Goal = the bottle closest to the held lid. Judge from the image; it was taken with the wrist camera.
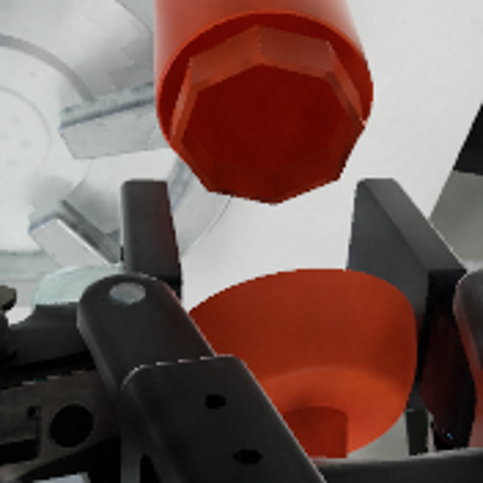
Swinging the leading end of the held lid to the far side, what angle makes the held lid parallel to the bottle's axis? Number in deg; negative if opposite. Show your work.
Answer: If it were straight, the held lid would be seen about 51° from end-on
It's seen about 59° from end-on
Its back end leans 59 - 51 = 8° to the far side, so its leading end points to the near side
=> 8
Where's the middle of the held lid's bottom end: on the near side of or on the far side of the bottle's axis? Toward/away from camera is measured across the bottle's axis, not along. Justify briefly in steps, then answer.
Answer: Leading end at (289, 342), bottle at (267, 134)
Gap along the axis ≈ 30.2 mm
Pushed straight on, it lands at (280, 194)
Its miss has a component of 61.0 px to the far side
Scale that way ≈ 4.85 px/mm
Offset = 61.0 / 4.85 = 12.6 mm
=> Far side
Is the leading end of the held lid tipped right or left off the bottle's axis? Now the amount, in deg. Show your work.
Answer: Leading end at (289, 342)
10 mm back along its center line: (299, 404)
If it were straight, that would be at (292, 400)
The difference has a component of 6.7 px right
At about 7.49 px/mm, that's 6.7 / 7.49 = 0.9 mm
Its back end leans asin(0.9 / 10) = 5° that way, so its leading end points left
=> Left, 5°
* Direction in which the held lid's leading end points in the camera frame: [-0.02, -0.73, 0.68]
